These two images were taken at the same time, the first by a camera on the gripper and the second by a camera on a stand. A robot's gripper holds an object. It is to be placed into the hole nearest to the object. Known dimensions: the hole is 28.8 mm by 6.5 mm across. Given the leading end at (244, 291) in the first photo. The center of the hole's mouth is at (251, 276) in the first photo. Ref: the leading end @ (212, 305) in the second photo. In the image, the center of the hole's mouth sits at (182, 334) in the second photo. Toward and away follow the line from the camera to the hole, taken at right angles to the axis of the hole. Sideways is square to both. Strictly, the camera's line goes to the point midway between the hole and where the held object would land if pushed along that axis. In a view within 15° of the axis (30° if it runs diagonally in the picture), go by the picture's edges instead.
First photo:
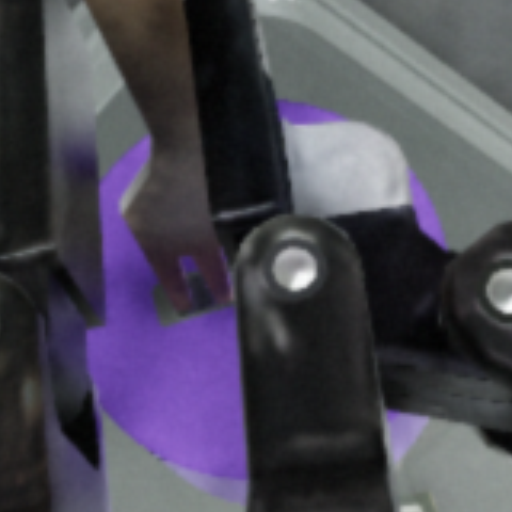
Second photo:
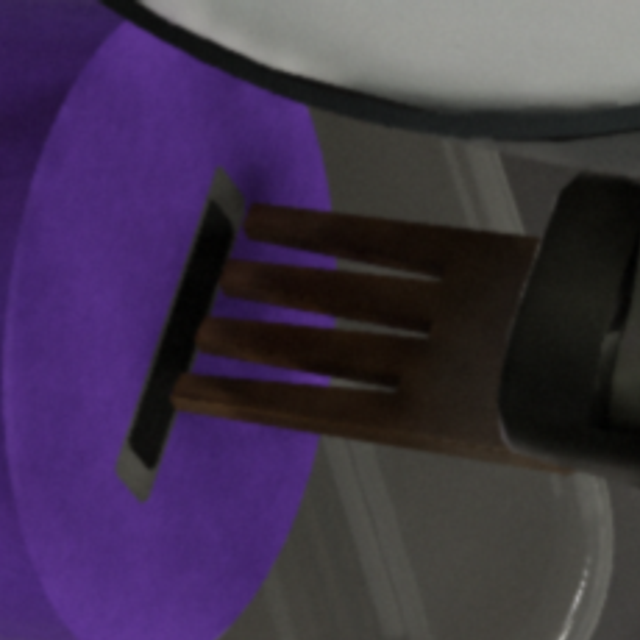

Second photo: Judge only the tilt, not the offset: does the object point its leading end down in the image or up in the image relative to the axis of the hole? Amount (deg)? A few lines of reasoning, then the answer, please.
Leading end at (212, 305)
20 mm back along its center line: (393, 331)
If it were straight, that would be at (390, 319)
The difference has a component of 11.6 px down in the image
At about 10.14 px/mm, that's 11.6 / 10.14 = 1.1 mm
Its back end leans asin(1.1 / 20) = 3° that way, so its leading end points up in the image
=> Up, 3 deg
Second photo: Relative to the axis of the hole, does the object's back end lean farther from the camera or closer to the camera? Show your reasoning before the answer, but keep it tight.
If it were straight, the object would be seen about 62° from end-on
It's seen about 65° from end-on
Its back end leans 65 - 62 = 3° farther from the camera, so its leading end points closer to the camera
=> Farther
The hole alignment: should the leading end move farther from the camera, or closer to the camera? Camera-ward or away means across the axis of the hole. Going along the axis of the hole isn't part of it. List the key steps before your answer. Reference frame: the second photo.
The second photo: leading end at (212, 305), hole at (182, 334)
The first photo: leading end at (244, 291), hole at (251, 276)
Let g be the gap along the axis, d the offset away from the second photo's camera, and s the offset downward in the second photo
s ≈ -3.2 mm
In the second photo it looks 2.8 mm out along the axis: 0.88 g + 0.48 d = 2.8
In the first photo it looks -1.9 mm out along the axis: 0.3 g + 0.9 d + 0.32 s = -1.9
Solving: g = 4.5 mm, d = -2.5 mm
=> Farther
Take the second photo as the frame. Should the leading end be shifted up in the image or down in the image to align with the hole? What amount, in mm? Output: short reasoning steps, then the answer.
Leading end at (212, 305), hole at (182, 334)
Gap along the axis ≈ 4.5 mm
Pushed straight in, it lands at (173, 301)
Its miss has a component of 32.1 px up in the image
Scale that way ≈ 9.9 px/mm
Offset = 32.1 / 9.9 = 3.2 mm
=> Down, 3.2 mm
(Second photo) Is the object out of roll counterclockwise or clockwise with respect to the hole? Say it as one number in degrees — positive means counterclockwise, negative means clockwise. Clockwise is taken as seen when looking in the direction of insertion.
-7
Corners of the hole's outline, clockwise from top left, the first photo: (169, 283), (323, 234), (335, 268), (178, 318)
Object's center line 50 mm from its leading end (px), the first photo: (198, 167)
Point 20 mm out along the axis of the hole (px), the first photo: (236, 241)
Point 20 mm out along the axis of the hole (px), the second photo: (357, 350)
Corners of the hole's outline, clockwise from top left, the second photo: (211, 195), (235, 228), (152, 474), (127, 444)
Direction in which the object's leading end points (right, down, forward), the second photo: [-0.88, -0.15, 0.46]
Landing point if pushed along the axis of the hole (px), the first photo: (248, 298)
